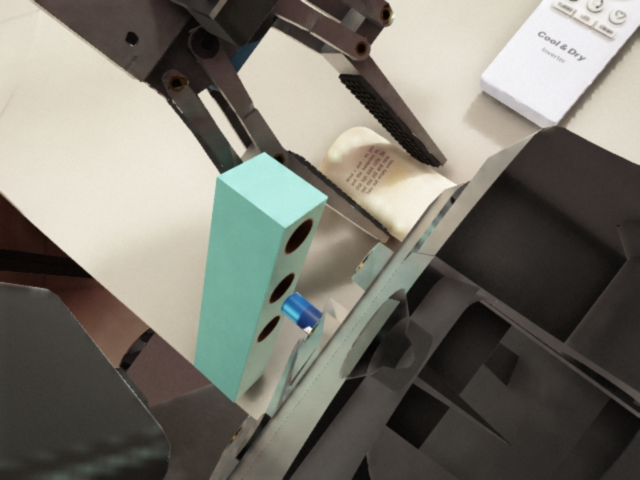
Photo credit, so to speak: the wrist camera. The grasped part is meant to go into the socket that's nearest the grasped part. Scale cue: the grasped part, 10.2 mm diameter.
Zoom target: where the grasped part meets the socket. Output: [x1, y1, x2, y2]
[220, 270, 330, 380]
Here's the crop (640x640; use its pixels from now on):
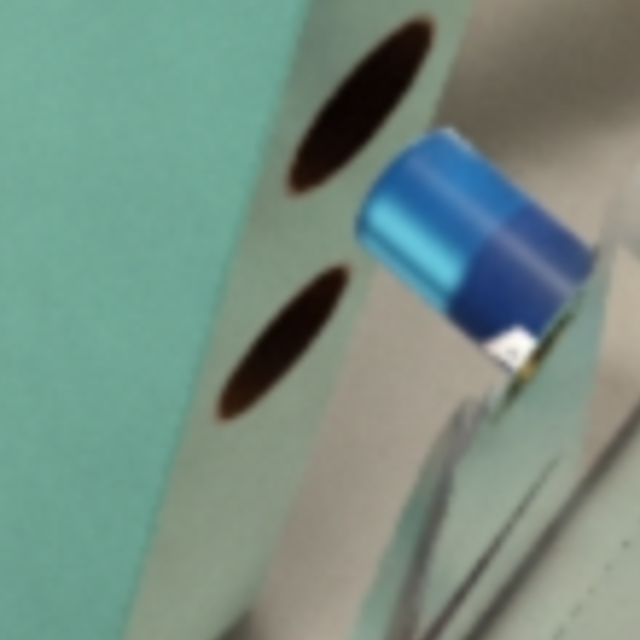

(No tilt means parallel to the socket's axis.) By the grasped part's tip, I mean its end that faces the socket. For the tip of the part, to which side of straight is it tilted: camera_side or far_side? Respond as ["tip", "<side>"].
["tip", "far_side"]

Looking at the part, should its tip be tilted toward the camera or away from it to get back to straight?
toward

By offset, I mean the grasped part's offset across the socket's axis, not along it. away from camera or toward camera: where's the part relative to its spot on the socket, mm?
toward camera, 7 mm

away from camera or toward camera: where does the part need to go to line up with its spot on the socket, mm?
away from camera, 7 mm

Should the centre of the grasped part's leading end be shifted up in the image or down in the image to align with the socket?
Up

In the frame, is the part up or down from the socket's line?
It's down from the line in the frame.

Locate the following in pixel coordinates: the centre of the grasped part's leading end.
(399, 182)

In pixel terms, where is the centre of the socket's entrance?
(361, 106)

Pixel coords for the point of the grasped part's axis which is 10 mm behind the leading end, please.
(503, 269)

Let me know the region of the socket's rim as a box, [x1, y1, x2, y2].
[289, 20, 431, 191]

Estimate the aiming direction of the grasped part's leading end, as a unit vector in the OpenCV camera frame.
[-0.75, -0.56, 0.35]

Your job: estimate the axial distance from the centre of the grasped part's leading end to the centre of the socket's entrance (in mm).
8 mm

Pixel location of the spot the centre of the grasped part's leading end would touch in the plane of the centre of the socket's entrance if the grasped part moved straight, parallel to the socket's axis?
(318, 116)
